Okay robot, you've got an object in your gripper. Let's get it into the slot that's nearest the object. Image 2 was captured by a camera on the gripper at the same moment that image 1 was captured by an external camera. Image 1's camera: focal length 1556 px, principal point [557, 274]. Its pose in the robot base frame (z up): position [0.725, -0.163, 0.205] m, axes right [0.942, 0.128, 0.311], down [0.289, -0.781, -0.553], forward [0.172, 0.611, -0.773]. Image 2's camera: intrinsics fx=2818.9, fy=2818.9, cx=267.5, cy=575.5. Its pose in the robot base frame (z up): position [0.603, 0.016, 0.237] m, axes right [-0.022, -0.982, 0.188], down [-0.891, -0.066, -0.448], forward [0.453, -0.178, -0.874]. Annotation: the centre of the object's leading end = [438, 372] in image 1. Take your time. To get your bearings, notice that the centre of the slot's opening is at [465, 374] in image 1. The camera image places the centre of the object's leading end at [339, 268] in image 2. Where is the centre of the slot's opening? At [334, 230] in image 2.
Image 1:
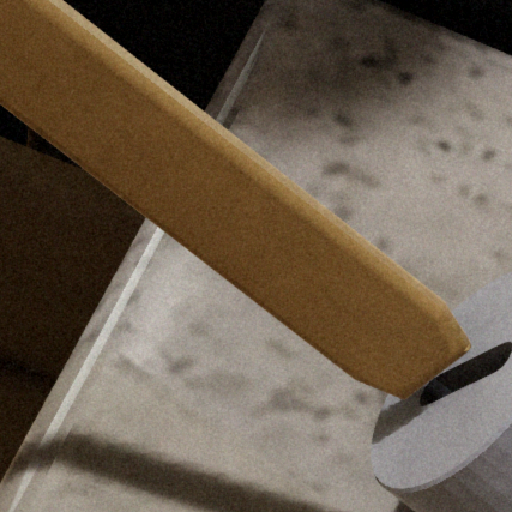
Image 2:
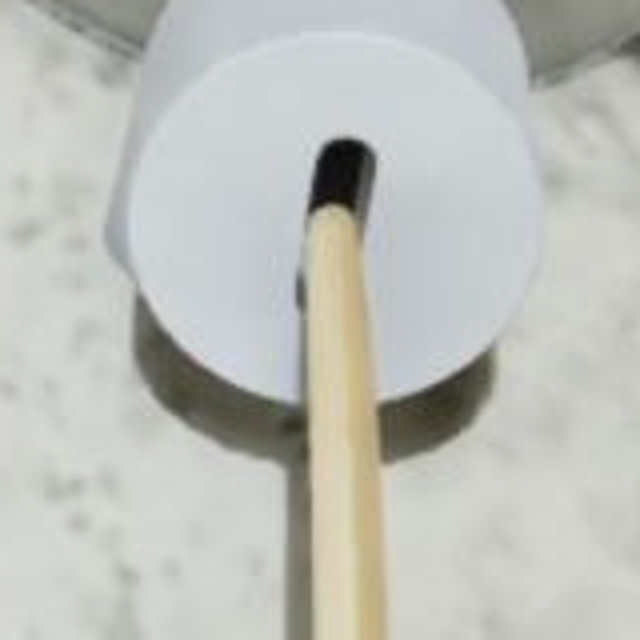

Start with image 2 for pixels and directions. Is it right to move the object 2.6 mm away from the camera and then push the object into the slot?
No. That move goes the wrong way. Turn the object 16° clockwise, as seen from its tail end. Shift the object 2.6 mm toward the camera. Then slide it straight in.
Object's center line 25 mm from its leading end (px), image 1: [312, 269]
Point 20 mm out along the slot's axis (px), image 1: [366, 292]
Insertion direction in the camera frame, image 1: [0.67, 0.61, 0.43]
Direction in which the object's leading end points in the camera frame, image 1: [0.68, 0.61, 0.42]
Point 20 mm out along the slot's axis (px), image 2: [334, 334]
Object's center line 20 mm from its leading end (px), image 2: [338, 376]
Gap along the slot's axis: 2.9 mm
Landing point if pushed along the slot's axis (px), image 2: [339, 253]
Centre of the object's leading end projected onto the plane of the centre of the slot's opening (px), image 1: [452, 383]

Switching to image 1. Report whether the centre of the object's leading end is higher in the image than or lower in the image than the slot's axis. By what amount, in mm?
2.3 mm lower

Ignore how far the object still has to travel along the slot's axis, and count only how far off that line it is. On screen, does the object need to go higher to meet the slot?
Yes
